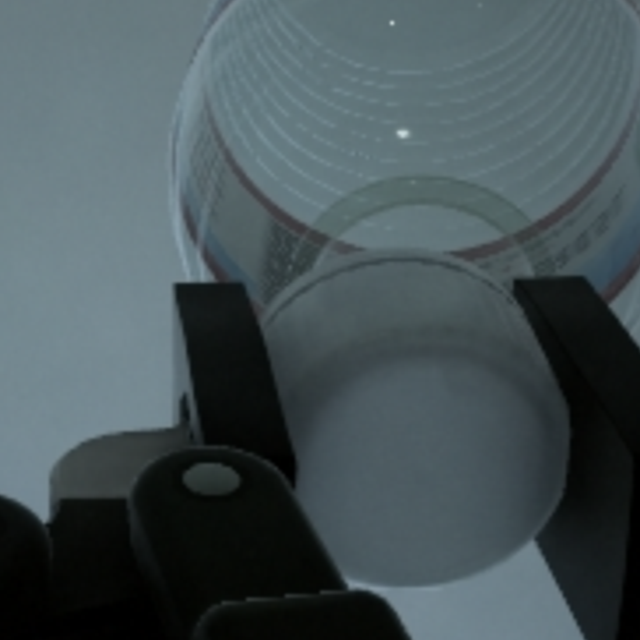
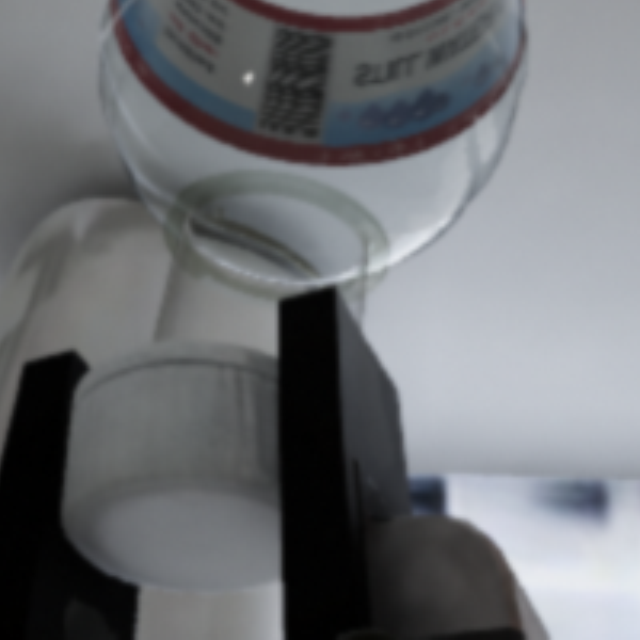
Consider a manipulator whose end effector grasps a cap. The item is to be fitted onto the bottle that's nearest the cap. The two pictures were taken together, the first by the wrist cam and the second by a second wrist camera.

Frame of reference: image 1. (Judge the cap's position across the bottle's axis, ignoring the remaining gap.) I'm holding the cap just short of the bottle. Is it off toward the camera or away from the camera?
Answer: It's off toward the camera.
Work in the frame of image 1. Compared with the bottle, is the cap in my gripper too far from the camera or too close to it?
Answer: It's too close to the camera.
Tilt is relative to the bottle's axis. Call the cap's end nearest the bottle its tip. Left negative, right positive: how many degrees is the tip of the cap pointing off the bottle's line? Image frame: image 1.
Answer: -10.2°
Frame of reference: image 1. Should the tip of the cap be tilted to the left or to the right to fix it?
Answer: The tip should be tilted to the right.
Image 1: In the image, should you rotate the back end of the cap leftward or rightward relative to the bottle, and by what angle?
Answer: Leftward, 10.2°
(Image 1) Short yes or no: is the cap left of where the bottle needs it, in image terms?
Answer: Yes
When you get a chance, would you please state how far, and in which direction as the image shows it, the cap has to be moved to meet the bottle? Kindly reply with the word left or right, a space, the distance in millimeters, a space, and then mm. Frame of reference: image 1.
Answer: right 3 mm
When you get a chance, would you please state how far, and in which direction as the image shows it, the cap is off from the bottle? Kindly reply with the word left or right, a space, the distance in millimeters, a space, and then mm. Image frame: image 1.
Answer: left 3 mm
